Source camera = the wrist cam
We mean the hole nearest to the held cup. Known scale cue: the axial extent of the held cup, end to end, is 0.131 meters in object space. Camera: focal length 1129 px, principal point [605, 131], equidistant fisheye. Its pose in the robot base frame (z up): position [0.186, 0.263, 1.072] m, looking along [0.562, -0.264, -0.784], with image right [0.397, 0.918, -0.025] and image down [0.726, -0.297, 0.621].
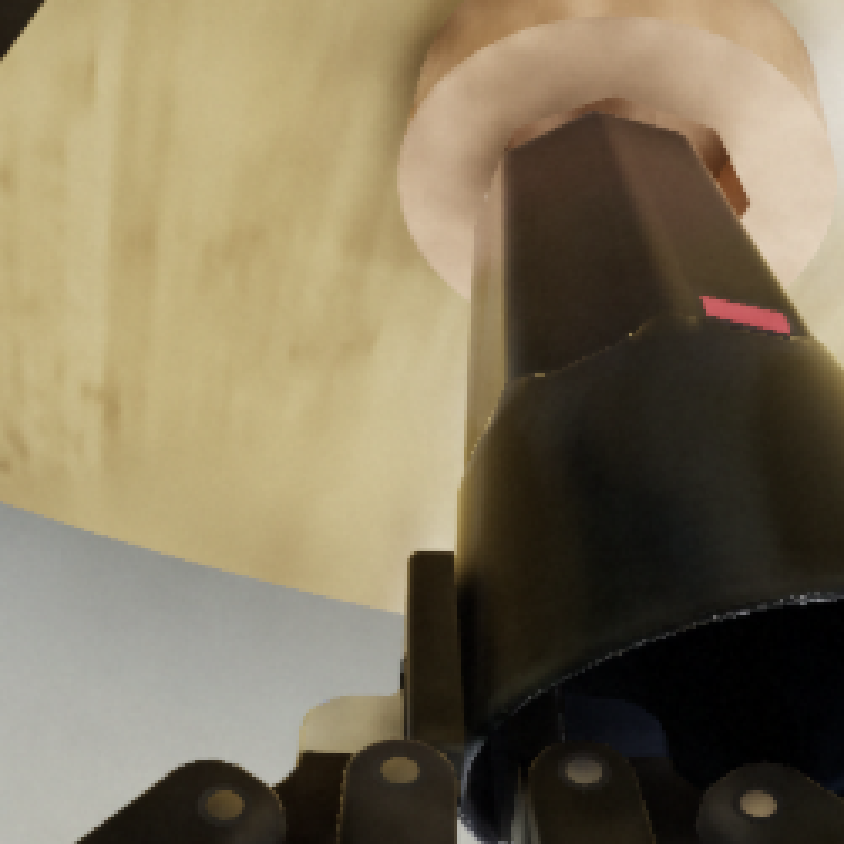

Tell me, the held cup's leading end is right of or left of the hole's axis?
Left
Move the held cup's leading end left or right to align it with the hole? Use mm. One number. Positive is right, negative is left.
4
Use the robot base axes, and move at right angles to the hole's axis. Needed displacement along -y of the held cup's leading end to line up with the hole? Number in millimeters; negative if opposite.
-2
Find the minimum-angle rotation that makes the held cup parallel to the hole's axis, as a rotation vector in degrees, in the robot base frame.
[13, 4, 0]
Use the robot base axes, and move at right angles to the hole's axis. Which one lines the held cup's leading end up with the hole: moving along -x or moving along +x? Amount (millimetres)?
+x, 5 mm
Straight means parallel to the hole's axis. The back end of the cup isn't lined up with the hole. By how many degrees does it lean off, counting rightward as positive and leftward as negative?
+10.4°
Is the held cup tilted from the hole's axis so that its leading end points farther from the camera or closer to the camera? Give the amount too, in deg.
Farther, 8.9°
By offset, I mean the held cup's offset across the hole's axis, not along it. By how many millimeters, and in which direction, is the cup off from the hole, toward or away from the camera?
3 mm toward the camera
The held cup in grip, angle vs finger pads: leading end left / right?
Left
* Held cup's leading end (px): [596, 216]
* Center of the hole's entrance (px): [616, 203]
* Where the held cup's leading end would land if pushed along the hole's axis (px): [597, 192]
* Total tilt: 13.7°
